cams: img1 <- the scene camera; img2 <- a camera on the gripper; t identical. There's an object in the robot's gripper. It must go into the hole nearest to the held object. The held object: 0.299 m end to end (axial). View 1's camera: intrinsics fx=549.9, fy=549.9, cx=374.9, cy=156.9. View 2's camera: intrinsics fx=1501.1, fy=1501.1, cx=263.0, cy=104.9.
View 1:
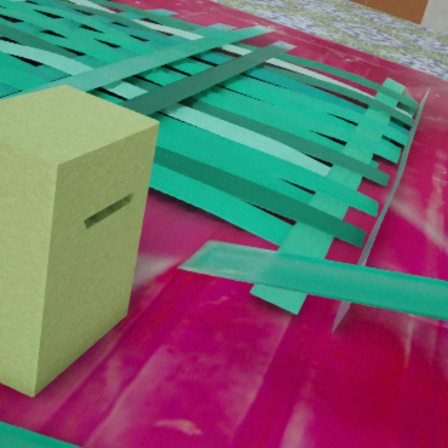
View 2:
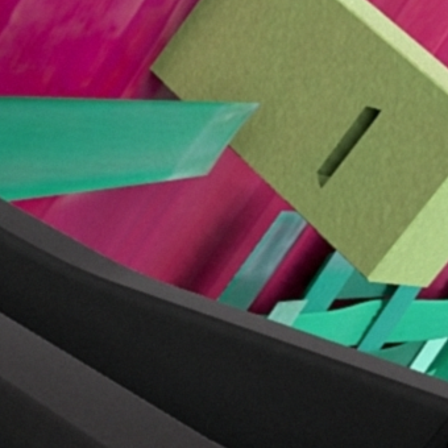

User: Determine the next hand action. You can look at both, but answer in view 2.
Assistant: Swing the object's back end 5° toward the top of the picture and 14° to the far side, pivoting on its leading end. Shift the object 0.39 cm toward the top of the picture and 1.15 cm to the near side. Then guide it straight in.
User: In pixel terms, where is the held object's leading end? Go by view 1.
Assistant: (192, 253)
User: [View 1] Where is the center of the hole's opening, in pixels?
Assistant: (110, 210)
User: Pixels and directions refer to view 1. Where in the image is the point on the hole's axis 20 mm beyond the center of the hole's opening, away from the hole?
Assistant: (187, 242)
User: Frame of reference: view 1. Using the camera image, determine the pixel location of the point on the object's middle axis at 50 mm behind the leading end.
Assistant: (388, 290)
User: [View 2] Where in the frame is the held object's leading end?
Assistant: (233, 138)
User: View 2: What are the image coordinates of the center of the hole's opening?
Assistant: (345, 144)
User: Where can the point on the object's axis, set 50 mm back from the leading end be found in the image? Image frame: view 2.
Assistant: (122, 142)
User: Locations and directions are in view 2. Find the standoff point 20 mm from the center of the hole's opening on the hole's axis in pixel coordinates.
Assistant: (293, 129)
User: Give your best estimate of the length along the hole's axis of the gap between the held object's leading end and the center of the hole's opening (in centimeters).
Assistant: 1.81 cm
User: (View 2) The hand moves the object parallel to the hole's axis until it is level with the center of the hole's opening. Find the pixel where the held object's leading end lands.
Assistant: (283, 150)
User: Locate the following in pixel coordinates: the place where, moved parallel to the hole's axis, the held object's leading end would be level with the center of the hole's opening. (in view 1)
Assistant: (128, 227)
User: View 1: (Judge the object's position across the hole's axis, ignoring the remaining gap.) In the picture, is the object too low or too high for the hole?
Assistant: It's too low in the picture.
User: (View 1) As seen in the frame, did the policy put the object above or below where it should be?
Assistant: Below
